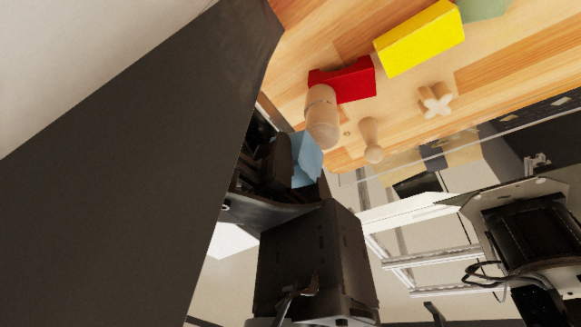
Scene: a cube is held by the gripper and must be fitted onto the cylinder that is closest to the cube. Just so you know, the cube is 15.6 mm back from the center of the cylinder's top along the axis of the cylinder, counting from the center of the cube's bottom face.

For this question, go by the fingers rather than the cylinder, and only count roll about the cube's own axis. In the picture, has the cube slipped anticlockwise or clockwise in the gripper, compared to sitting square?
clockwise
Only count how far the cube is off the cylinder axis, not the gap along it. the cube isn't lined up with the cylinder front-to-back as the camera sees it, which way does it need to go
back, away from the camera
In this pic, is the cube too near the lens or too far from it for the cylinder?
Too near
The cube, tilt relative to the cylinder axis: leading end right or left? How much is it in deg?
7 degrees right
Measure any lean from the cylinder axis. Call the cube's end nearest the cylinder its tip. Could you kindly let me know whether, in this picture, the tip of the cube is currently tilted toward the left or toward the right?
The tip is tilted toward the right.
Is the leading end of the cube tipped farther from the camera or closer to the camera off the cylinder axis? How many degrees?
11 degrees closer
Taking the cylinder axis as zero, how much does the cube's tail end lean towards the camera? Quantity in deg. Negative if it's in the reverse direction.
-11
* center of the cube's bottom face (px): [298, 145]
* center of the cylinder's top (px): [321, 137]
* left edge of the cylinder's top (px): [304, 136]
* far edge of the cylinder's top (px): [320, 150]
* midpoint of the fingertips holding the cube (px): [291, 154]
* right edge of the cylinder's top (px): [339, 138]
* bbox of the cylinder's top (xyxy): [304, 123, 339, 150]
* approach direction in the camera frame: [0.10, -0.71, 0.70]
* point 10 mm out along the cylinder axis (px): [321, 145]
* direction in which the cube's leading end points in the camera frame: [0.21, -0.81, 0.54]
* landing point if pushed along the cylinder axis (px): [299, 132]
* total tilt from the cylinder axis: 13 degrees
